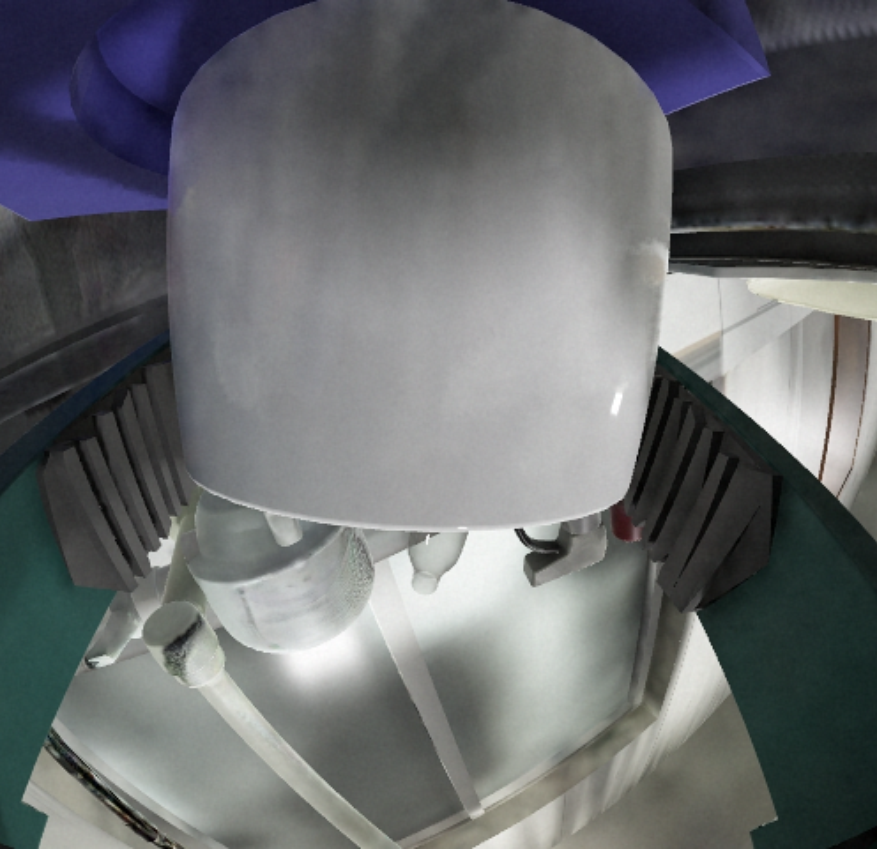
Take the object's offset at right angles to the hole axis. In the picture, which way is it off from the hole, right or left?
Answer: right

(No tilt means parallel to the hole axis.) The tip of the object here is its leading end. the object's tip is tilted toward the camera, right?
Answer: no

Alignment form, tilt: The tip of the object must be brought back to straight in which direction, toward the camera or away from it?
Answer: The tip must be brought back 5° toward the camera.

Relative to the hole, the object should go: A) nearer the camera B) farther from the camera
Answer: B

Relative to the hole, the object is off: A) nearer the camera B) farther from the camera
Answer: A

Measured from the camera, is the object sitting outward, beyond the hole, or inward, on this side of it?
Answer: Inward
